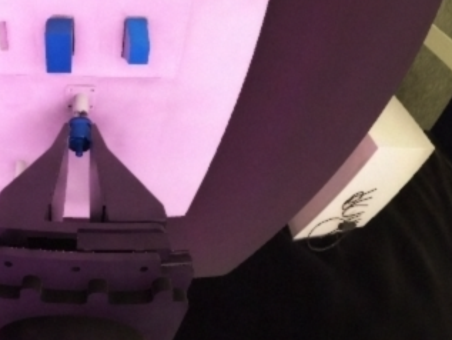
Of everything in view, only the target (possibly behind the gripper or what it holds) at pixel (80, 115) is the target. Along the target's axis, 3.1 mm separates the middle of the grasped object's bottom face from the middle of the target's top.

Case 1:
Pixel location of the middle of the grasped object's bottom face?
(80,125)
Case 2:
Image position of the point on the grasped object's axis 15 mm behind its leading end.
(79,145)
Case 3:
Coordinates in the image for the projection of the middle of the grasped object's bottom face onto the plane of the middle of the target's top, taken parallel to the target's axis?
(80,121)
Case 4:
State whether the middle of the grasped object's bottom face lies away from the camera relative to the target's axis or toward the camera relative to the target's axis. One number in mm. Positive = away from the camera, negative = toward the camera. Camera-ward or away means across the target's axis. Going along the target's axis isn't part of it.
4.0
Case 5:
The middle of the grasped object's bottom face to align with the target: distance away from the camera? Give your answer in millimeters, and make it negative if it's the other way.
-4.0
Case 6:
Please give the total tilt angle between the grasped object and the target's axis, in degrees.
1°
